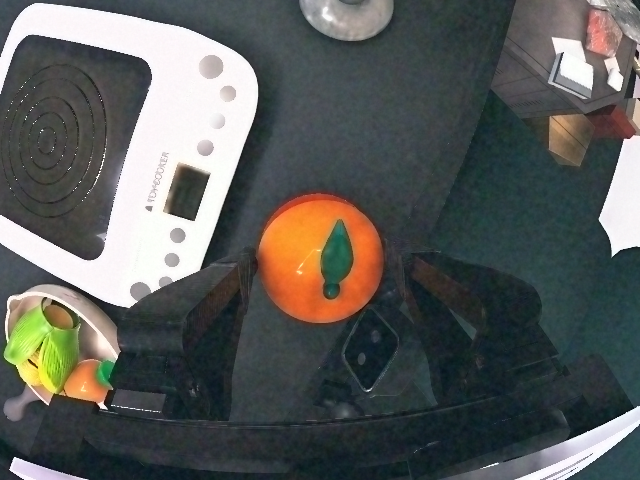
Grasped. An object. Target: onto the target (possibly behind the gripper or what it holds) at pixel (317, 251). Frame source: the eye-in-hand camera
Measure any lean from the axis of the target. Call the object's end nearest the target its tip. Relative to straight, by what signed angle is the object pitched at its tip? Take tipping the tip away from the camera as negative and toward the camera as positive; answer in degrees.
+11°
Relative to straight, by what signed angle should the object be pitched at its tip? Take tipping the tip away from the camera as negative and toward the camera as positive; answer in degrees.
-11°
